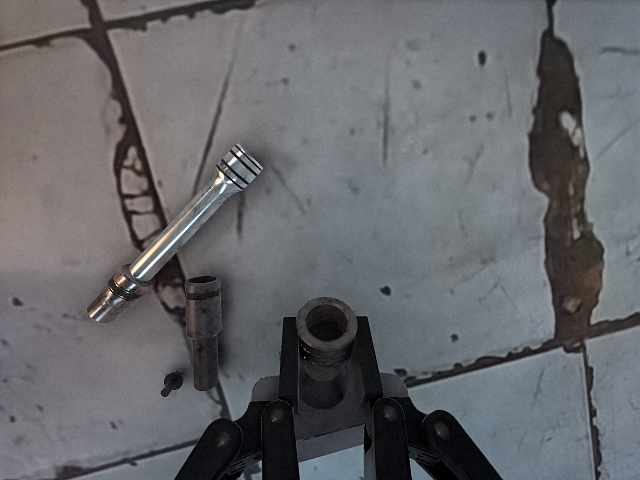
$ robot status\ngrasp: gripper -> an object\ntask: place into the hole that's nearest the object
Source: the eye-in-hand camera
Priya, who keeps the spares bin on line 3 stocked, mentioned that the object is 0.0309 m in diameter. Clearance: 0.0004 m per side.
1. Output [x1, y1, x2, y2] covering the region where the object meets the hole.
[250, 280, 400, 430]
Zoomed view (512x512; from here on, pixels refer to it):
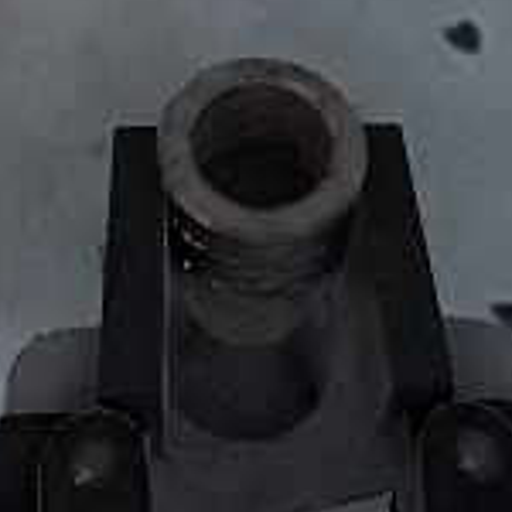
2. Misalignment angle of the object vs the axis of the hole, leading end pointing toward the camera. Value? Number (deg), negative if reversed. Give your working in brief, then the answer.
If it were straight, the object would be seen about 29° from end-on
It's seen about 26° from end-on
Its rear end leans 29 - 26 = 3° toward the camera, so its leading end points away from the camera
So: -3
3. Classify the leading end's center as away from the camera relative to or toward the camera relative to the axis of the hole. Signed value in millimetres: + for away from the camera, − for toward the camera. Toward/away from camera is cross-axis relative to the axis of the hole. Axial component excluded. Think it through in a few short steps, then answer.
Leading end at [248, 279], hole at [243, 338]
Gap along the axis ≈ 6.0 mm
Pushed straight in, it lands at [246, 297]
Its miss has a component of 40.9 px away from the camera
Scale that way ≈ 5.64 px/mm
Offset = 40.9 / 5.64 = 7.3 mm
So: +7.3
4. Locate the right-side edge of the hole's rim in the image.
[335, 351]
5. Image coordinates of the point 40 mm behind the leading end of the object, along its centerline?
[260, 147]
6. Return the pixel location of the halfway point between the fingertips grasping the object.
[255, 162]
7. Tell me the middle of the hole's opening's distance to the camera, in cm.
17.2 cm
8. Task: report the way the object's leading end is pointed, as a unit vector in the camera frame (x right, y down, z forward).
[-0.04, 0.79, 0.62]
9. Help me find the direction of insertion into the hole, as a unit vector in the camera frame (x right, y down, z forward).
[-0.05, 0.82, 0.57]
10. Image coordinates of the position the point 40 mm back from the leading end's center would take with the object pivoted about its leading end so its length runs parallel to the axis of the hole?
[264, 135]
